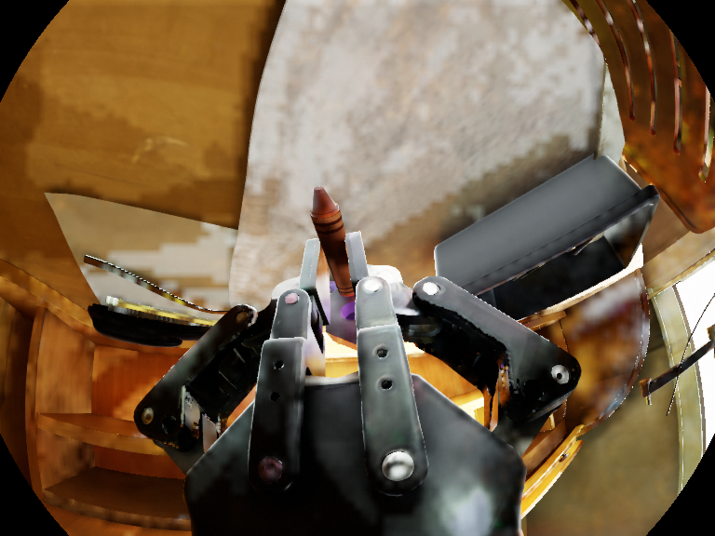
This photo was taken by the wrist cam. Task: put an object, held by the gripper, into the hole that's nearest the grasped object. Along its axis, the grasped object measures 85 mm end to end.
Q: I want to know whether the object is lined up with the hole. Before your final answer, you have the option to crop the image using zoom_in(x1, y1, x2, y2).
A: zoom_in(300, 230, 400, 330)
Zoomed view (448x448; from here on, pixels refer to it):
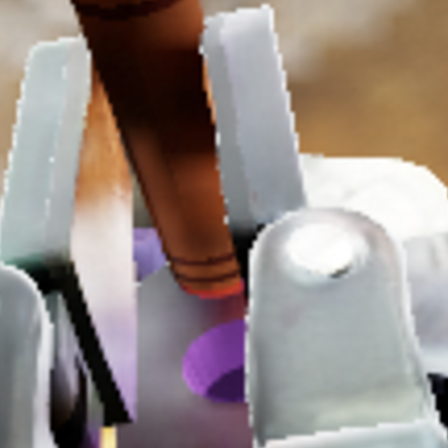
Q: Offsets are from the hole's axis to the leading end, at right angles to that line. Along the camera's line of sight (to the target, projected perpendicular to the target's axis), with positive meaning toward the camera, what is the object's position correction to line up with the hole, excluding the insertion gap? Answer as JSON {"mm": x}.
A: {"mm": 12}
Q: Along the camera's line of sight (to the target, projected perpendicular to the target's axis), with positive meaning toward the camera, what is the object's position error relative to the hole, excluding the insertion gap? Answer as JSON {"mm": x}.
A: {"mm": -12}
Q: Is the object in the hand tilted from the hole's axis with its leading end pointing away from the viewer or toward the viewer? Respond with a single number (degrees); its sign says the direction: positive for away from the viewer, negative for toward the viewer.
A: -4.6
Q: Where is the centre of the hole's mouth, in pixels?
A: (245, 360)
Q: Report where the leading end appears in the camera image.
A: (219, 276)
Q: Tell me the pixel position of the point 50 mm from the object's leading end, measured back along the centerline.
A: (154, 61)
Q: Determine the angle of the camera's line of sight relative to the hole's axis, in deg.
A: 19.2 deg
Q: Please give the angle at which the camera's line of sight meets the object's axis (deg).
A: 28.0 deg
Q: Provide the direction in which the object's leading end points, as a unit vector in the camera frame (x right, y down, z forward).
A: [0.11, 0.53, 0.84]
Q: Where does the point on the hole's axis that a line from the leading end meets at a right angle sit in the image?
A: (243, 356)
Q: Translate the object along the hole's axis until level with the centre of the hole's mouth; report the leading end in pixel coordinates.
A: (220, 281)
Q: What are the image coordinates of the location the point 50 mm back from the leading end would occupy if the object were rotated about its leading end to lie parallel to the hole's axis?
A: (161, 92)
